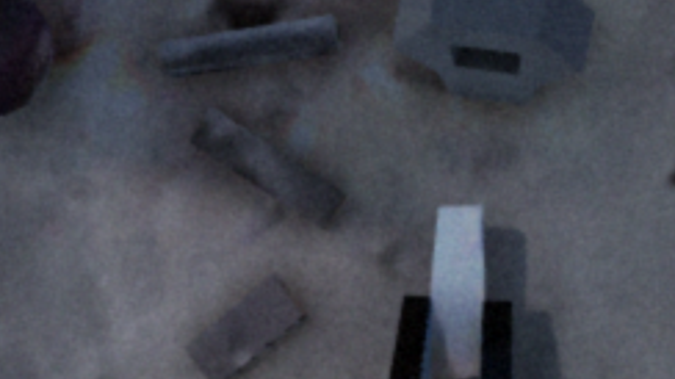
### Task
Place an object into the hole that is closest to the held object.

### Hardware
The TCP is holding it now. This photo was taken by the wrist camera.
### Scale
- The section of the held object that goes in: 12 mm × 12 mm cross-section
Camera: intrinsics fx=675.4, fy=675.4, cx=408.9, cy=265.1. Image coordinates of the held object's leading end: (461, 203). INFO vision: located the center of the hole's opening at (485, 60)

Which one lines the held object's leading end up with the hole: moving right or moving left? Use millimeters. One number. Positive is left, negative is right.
0
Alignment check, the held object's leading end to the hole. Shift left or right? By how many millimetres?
0 mm
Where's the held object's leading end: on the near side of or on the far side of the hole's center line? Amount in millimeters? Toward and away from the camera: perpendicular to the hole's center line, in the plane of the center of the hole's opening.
Hard to tell from this view: somewhere between 8 mm to the near side and 2 mm to the far side. A closer look or another angle would help.
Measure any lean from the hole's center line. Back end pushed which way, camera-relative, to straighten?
Toward the camera.
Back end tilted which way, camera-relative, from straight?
Away from the camera.
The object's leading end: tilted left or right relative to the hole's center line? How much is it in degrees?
left, 8.1 degrees
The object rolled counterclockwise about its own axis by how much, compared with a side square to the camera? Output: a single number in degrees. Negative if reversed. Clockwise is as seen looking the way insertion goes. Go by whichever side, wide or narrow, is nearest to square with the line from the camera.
+1.2
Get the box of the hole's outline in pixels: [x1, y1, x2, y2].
[448, 44, 521, 74]
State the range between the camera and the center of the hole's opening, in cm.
17.5 cm
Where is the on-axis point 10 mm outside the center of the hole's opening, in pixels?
(478, 100)
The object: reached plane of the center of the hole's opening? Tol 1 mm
no
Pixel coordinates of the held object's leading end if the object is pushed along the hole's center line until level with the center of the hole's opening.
(487, 58)
